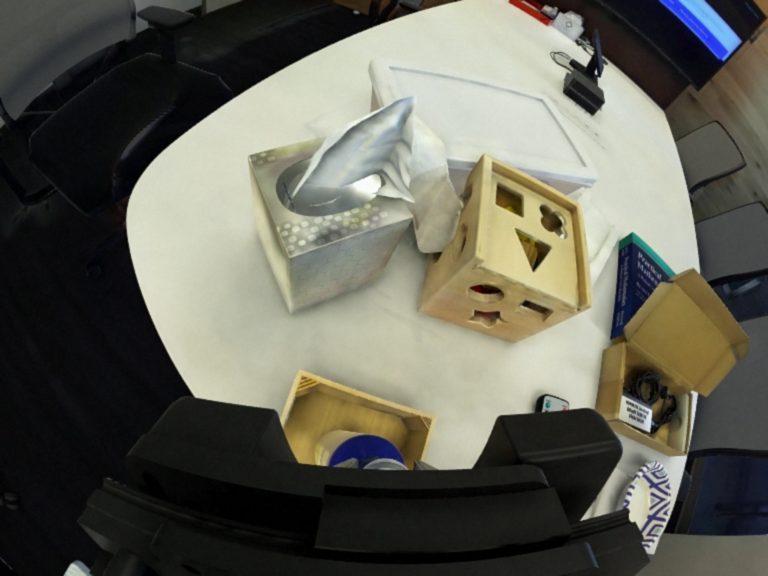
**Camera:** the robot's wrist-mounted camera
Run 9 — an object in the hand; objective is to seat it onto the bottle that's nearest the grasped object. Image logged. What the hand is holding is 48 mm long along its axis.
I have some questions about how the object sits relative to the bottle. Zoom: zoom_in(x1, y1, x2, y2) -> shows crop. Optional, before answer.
zoom_in(340, 450, 440, 550)
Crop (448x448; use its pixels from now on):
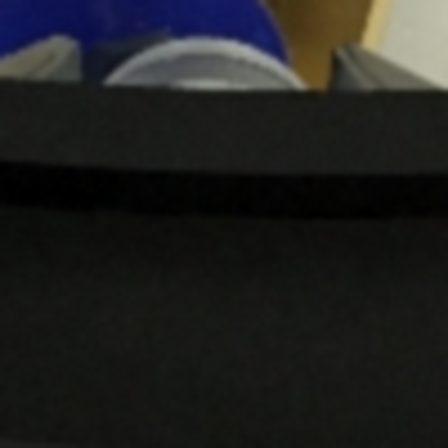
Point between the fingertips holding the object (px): (194, 73)
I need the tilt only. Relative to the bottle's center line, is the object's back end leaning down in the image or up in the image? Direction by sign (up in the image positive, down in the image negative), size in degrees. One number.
0
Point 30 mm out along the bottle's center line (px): (232, 171)
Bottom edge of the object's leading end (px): (203, 275)
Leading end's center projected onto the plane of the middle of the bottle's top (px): (166, 134)
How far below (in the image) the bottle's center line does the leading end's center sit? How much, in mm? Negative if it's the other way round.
+1
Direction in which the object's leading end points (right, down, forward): [0.00, 0.40, 0.92]
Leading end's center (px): (203, 157)
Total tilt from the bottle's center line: 15 deg
